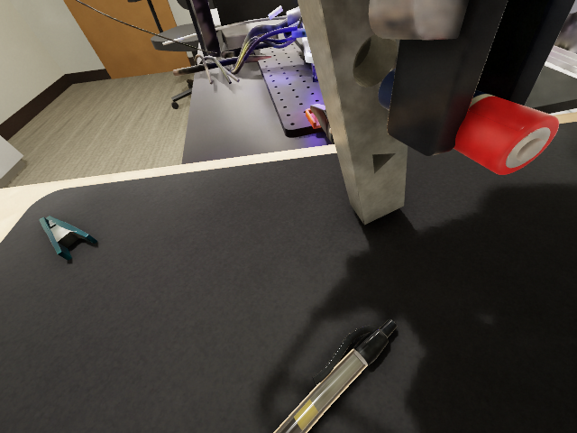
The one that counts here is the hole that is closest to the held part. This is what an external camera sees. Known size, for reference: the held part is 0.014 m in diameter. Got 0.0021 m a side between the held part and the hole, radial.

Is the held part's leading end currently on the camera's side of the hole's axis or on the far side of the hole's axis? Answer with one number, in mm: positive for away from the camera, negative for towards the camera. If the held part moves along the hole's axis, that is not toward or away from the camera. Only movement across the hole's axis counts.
4

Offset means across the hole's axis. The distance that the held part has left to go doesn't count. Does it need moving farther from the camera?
No.

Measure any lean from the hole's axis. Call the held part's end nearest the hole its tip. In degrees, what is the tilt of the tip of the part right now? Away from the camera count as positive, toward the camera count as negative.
+4°

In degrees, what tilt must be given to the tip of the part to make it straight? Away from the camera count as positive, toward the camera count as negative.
-4°

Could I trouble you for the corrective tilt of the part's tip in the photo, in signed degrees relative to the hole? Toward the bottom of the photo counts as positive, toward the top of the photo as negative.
-5°

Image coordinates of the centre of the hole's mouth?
(374, 61)

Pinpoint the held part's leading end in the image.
(394, 87)

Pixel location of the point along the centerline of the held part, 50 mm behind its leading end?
(529, 149)

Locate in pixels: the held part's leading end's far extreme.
(406, 95)

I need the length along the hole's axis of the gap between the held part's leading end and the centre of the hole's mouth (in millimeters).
13 mm

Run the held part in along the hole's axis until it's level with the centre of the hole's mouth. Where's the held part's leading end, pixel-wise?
(376, 75)
